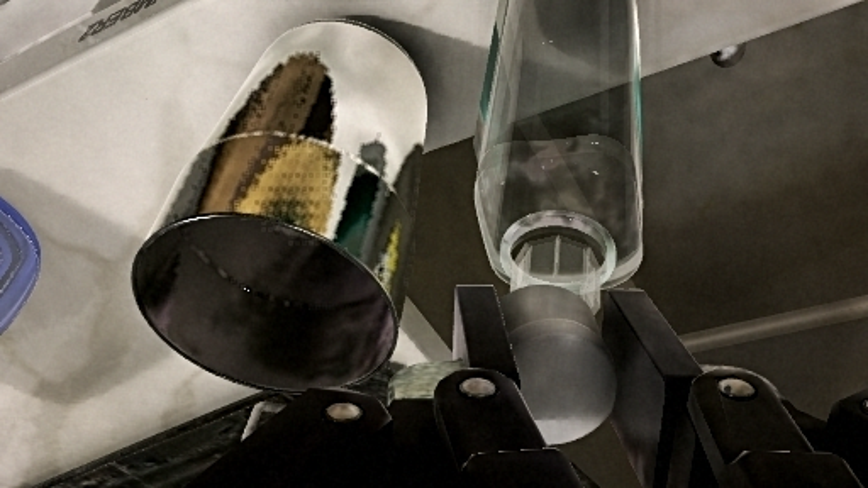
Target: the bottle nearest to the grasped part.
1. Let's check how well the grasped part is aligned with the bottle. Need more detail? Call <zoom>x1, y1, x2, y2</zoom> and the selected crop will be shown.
<zoom>340, 178, 650, 488</zoom>
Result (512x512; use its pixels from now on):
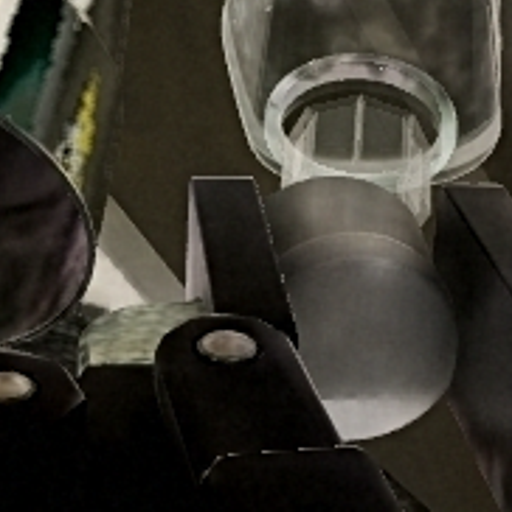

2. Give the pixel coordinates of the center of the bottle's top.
[354, 209]

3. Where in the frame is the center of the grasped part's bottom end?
[326, 262]

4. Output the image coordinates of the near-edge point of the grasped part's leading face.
[324, 174]

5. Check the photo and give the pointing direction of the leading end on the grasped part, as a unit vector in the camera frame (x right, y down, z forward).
[-0.06, -0.43, 0.90]

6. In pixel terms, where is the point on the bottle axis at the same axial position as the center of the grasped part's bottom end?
[349, 273]

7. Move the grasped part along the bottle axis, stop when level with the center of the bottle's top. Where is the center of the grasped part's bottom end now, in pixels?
[331, 197]

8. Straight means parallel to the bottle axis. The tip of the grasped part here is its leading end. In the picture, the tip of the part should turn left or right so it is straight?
right

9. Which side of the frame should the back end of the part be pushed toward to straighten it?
Left

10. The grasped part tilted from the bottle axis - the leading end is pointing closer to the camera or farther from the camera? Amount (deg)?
farther, 20°

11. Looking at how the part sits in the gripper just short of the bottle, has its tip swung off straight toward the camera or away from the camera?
Its tip has swung 20° away from the camera.

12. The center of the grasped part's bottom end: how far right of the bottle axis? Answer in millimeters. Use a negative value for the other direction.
-2.8

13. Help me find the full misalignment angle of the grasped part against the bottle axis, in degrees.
23°
